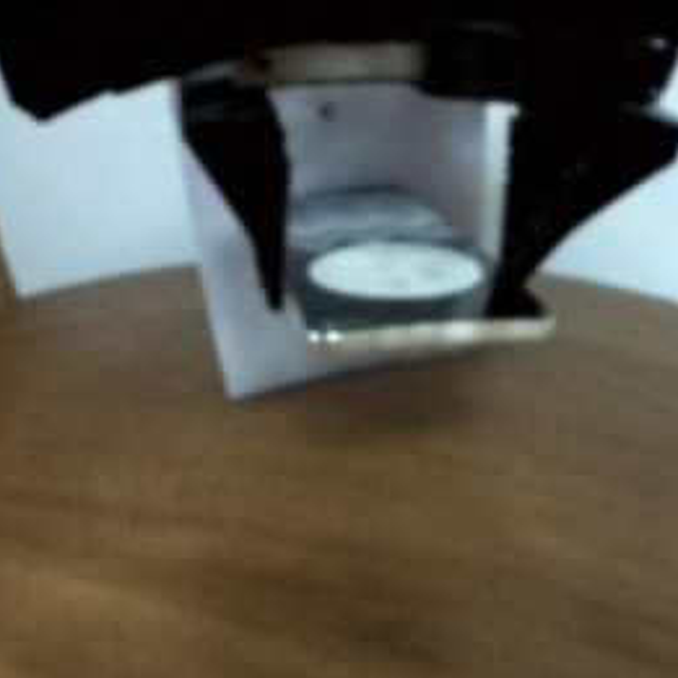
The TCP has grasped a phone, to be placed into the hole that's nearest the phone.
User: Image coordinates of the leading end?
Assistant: (331, 200)

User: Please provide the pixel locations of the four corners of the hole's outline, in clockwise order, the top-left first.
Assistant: (254, 206), (411, 183), (411, 199), (256, 222)

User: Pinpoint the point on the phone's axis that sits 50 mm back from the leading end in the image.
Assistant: (352, 225)

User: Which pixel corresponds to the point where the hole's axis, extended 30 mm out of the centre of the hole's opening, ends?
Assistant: (346, 207)

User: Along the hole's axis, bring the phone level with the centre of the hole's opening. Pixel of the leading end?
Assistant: (331, 200)

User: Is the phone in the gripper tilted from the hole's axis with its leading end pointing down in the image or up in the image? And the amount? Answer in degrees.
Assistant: up, 6.1°

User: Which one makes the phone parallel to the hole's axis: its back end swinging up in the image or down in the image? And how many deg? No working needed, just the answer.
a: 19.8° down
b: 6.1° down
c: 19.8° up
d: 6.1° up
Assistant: d

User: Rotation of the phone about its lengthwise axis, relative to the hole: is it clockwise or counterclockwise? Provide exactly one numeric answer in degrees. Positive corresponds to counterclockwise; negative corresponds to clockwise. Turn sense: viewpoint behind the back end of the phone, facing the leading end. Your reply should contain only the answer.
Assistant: -3.4

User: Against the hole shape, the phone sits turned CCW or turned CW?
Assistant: CW

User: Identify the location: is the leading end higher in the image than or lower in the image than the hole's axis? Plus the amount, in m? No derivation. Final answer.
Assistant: 0.000 m

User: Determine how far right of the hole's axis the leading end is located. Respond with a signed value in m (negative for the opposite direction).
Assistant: -0.002
